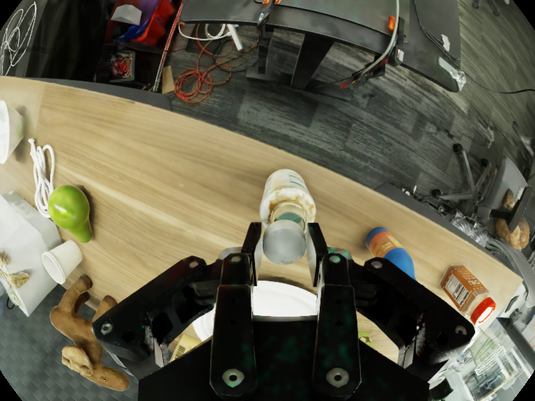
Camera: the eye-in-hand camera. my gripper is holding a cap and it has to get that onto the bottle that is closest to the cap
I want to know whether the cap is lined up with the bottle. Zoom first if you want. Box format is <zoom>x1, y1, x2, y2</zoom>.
<zoom>220, 180, 320, 280</zoom>
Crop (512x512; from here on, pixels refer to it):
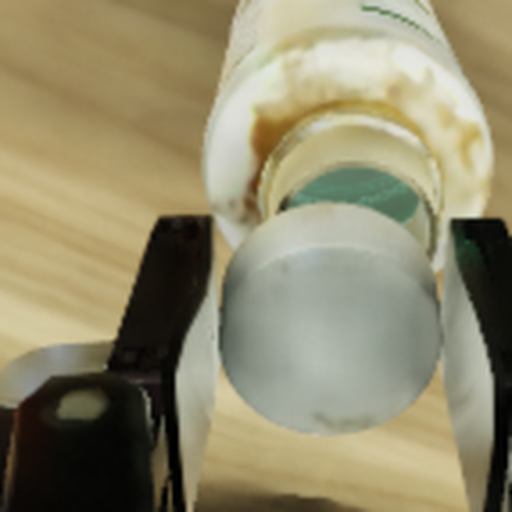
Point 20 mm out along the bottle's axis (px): (361, 315)
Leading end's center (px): (329, 299)
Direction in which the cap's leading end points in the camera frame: [0.05, -0.32, 0.94]
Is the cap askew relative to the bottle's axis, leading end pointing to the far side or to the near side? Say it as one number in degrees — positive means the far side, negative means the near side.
0
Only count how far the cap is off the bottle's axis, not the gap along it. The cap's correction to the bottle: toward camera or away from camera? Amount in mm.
Toward camera, 6.0 mm.
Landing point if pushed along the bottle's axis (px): (328, 281)
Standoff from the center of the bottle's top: 5.0 mm
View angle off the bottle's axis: 26°
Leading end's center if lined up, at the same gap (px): (356, 254)
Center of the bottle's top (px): (355, 237)
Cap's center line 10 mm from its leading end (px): (330, 340)
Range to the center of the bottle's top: 14.2 cm
